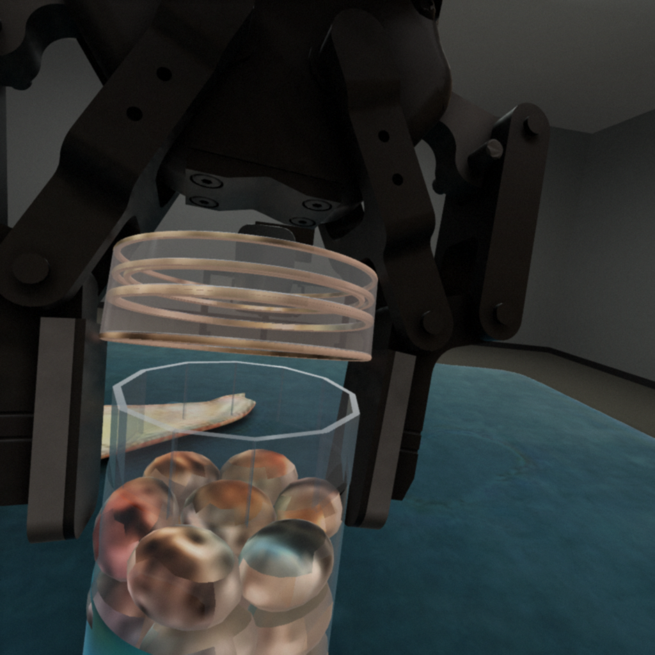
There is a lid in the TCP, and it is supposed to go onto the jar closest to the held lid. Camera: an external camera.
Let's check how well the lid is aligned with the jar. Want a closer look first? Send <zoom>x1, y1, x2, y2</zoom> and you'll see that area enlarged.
<zoom>70, 150, 460, 540</zoom>
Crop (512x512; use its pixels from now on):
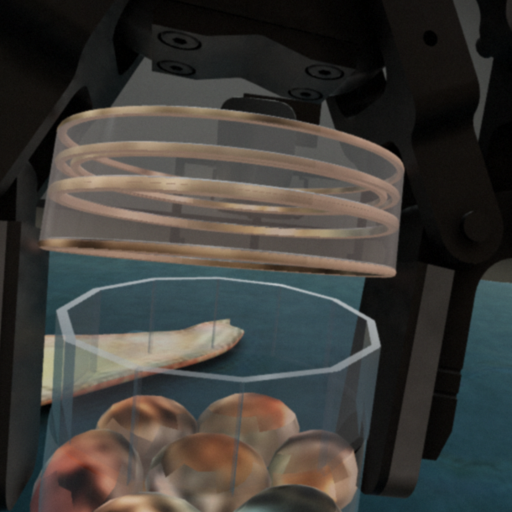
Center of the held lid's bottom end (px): (227, 264)
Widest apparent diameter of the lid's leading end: 359 px
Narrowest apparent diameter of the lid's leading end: 9 px
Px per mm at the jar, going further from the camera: 2.0
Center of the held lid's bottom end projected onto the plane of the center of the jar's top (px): (223, 306)

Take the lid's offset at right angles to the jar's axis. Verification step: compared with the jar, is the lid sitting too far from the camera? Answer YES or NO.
YES
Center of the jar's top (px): (228, 315)
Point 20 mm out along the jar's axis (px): (239, 189)

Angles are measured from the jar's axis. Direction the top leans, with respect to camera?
Away from the camera.

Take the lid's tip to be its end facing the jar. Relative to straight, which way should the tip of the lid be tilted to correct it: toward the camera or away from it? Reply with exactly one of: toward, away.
away
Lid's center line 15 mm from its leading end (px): (235, 174)
